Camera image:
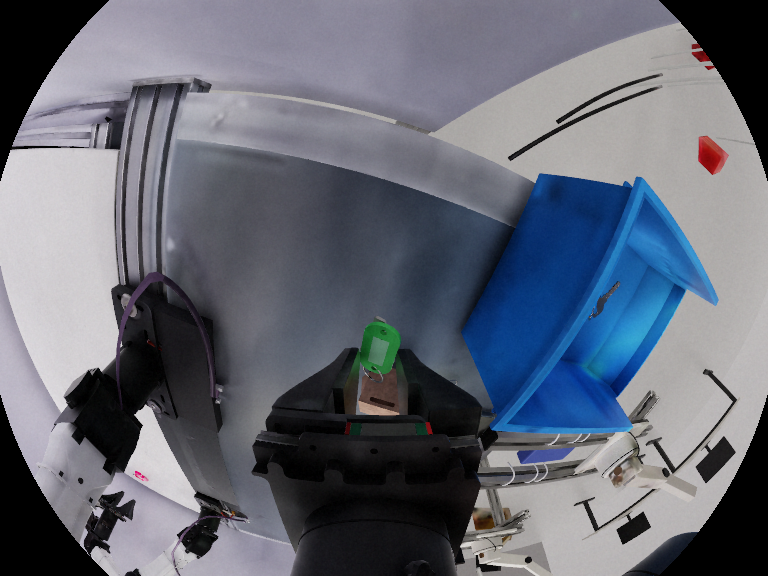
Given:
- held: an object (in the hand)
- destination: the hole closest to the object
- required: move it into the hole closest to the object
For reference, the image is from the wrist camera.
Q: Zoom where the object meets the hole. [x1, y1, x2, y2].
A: [310, 290, 440, 420]
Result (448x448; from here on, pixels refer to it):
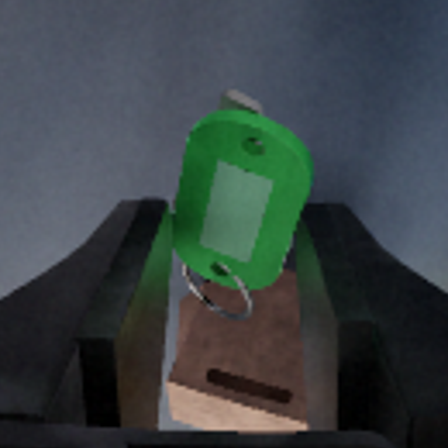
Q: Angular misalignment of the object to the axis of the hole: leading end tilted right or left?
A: left
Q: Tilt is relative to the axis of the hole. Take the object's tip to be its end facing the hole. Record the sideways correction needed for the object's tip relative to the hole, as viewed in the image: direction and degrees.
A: Right, 7°
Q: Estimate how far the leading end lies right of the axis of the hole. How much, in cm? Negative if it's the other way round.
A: -0.77
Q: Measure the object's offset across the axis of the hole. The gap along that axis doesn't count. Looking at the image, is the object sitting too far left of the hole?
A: Yes
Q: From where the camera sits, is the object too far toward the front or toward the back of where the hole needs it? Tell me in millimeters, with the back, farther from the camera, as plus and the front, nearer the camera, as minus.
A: +4.6 mm
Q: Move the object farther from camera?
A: No
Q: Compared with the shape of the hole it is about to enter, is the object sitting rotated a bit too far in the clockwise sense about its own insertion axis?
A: Yes
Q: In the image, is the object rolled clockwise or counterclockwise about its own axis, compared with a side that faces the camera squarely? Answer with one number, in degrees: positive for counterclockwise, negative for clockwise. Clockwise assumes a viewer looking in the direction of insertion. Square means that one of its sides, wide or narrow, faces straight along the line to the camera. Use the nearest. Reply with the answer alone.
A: -29
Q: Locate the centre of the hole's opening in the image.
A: (248, 386)
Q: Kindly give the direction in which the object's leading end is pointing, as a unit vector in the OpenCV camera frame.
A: [-0.14, 0.74, 0.65]
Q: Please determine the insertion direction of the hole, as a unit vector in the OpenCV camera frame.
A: [-0.01, 0.73, 0.68]
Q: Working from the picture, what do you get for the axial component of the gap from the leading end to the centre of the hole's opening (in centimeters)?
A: 3.16 cm
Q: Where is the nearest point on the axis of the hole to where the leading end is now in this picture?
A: (249, 326)
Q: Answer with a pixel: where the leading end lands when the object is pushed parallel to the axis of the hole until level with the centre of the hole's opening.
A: (214, 369)
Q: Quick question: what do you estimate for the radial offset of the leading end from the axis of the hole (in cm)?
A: 0.90 cm
